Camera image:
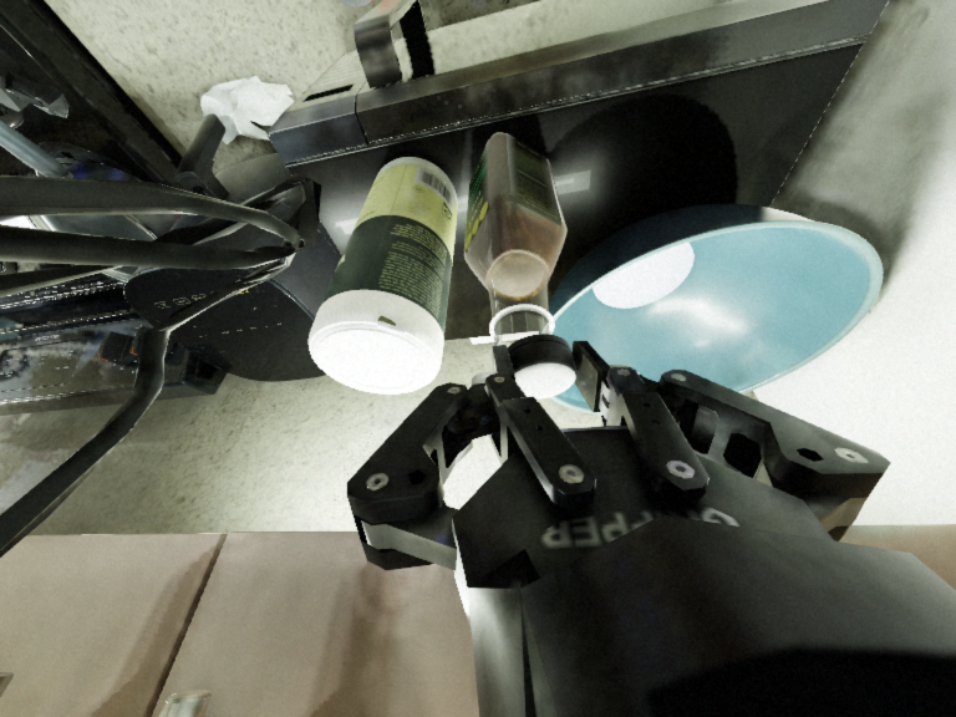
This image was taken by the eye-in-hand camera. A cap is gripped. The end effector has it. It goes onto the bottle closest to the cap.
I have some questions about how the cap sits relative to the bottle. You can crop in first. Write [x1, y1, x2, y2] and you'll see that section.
[480, 260, 610, 390]
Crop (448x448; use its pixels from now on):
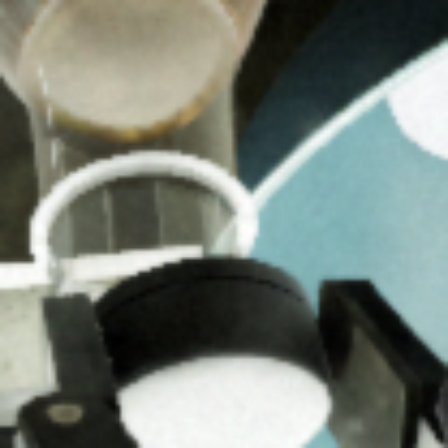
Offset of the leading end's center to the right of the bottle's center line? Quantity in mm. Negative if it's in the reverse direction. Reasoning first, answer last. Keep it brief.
Leading end at [191, 331], bottle at [147, 311]
Gap along the axis ≈ 4.9 mm
Pushed straight on, it lands at [188, 307]
Its miss has a component of 41.4 px to the right
Scale that way ≈ 6.11 px/mm
Offset = 41.4 / 6.11 = 6.8 mm
=> 6.8
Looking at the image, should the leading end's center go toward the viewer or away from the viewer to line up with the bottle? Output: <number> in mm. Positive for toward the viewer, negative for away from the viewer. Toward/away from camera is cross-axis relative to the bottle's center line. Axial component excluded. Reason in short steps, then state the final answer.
Leading end at [191, 331], bottle at [147, 311]
Gap along the axis ≈ 4.9 mm
Pushed straight on, it lands at [188, 307]
Its miss has a component of 0.6 px toward the viewer
Scale that way ≈ 3.61 px/mm
Offset = 0.6 / 3.61 = 0.2 mm
=> -0.2
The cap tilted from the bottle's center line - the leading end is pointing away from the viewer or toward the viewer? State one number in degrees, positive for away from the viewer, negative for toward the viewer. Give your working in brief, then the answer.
If it were straight, the cap would be seen about 55° from end-on
It's seen about 53° from end-on
Its tail end leans 55 - 53 = 2° toward the viewer, so its leading end points away from the viewer
=> 2
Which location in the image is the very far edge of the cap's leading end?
[196, 397]
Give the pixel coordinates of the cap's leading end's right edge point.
[312, 312]
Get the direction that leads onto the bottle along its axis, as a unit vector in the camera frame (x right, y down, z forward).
[0.02, -0.81, 0.58]
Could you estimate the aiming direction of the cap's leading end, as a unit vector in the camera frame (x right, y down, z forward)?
[-0.05, -0.79, 0.61]
